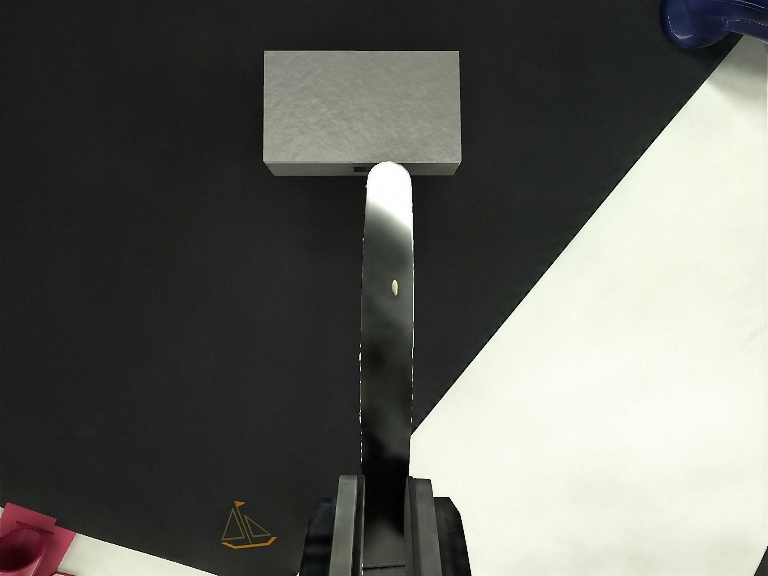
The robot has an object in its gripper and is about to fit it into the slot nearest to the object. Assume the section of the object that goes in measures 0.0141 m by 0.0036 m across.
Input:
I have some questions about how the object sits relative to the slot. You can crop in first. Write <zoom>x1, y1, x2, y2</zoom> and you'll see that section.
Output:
<zoom>270, 110, 520, 360</zoom>
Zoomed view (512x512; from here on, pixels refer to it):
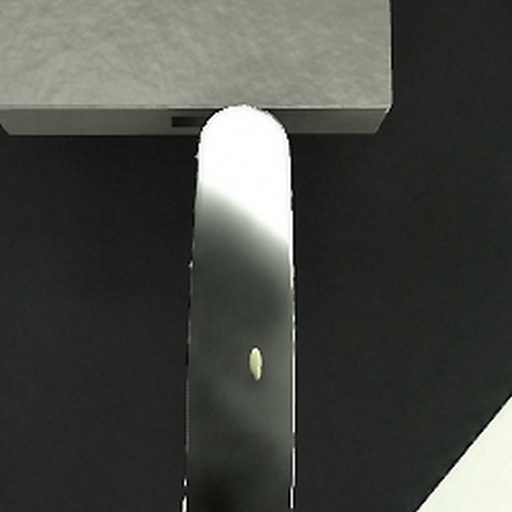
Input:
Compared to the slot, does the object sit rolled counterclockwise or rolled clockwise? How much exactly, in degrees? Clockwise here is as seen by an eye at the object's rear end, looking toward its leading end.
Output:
clockwise, 6°
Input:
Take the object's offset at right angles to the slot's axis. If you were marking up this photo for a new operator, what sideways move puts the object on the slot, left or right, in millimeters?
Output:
Left, 2.9 mm
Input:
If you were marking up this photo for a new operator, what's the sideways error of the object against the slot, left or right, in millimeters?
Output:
Right, 2.9 mm
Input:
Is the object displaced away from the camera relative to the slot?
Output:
No
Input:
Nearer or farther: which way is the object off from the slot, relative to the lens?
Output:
Nearer
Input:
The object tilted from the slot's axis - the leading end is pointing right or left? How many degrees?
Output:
right, 1°
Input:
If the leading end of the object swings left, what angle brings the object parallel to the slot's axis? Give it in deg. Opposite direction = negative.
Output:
1
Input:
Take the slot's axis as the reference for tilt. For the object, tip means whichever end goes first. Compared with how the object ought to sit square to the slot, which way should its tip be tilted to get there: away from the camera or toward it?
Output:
Away from the camera
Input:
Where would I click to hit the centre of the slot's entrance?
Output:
(222, 121)
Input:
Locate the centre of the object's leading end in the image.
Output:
(243, 109)
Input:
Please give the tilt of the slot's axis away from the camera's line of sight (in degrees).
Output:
70°
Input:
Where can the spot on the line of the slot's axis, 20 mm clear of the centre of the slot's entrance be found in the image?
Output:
(224, 258)
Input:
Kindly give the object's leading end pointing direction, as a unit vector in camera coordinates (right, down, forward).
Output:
[0.01, -1.00, -0.04]
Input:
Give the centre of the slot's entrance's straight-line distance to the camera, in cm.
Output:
12.5 cm
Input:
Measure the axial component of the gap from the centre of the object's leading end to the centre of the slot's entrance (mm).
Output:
1.2 mm
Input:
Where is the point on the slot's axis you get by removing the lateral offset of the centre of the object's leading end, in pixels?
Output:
(222, 129)
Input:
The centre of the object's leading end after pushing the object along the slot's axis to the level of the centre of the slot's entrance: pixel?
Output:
(243, 100)
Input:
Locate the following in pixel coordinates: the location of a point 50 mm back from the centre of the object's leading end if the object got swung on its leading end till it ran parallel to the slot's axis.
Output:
(247, 482)
